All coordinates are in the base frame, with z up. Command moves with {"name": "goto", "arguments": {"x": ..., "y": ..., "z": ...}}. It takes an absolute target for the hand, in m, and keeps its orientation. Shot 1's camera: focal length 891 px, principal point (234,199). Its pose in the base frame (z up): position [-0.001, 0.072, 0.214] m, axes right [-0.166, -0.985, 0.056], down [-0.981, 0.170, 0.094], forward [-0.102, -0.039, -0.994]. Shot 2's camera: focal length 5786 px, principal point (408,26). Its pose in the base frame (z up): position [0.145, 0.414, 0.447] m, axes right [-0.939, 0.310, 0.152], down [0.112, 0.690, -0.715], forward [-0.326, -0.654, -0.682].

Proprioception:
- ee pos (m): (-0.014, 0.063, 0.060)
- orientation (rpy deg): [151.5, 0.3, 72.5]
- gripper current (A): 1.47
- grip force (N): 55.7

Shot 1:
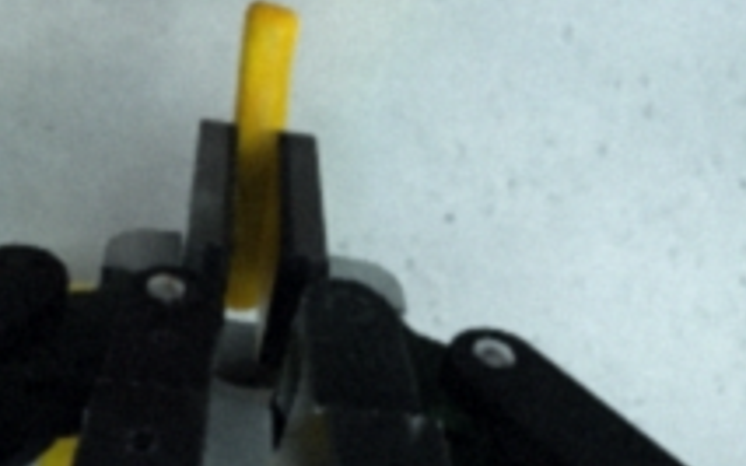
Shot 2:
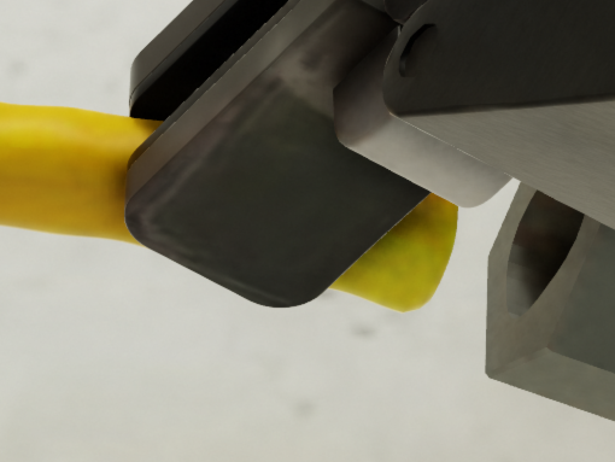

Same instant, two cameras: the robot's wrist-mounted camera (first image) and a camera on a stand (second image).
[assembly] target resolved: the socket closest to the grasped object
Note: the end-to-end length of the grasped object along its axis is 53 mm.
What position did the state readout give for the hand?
(-0.014, 0.063, 0.060)

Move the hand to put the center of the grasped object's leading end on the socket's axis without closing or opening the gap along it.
{"name": "goto", "arguments": {"x": -0.016, "y": 0.059, "z": 0.062}}
